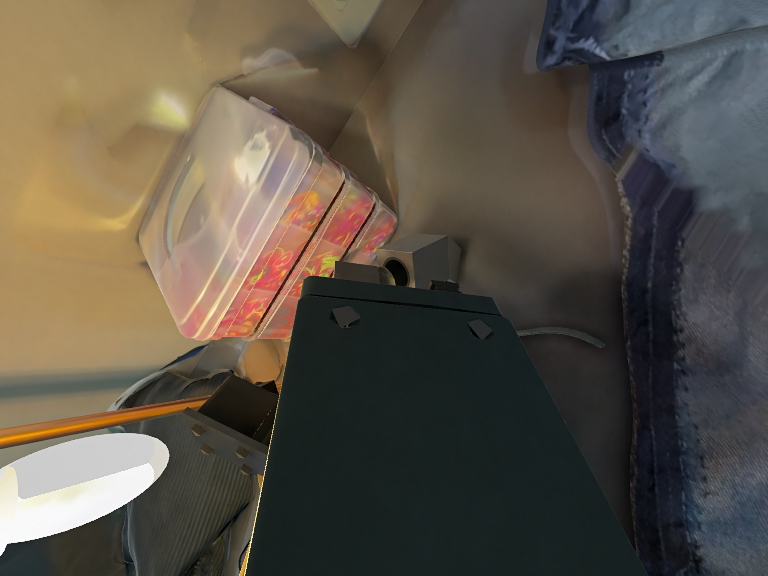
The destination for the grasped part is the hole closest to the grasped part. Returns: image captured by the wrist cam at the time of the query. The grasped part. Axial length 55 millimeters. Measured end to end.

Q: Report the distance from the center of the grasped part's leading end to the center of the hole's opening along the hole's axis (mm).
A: 17.1

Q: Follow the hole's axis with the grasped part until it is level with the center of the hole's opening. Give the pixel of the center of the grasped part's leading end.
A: (400, 272)

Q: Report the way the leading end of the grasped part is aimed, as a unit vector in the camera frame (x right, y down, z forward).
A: [0.66, -0.38, 0.64]

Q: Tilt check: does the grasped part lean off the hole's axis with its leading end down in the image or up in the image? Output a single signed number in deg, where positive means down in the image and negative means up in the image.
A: -1

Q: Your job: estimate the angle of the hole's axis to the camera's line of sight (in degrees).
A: 45

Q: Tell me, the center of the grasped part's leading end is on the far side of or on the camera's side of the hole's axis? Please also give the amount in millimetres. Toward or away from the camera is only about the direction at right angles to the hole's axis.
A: 5.3 mm to the camera's side

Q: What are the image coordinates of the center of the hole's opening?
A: (395, 275)

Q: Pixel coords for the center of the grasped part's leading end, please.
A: (383, 281)
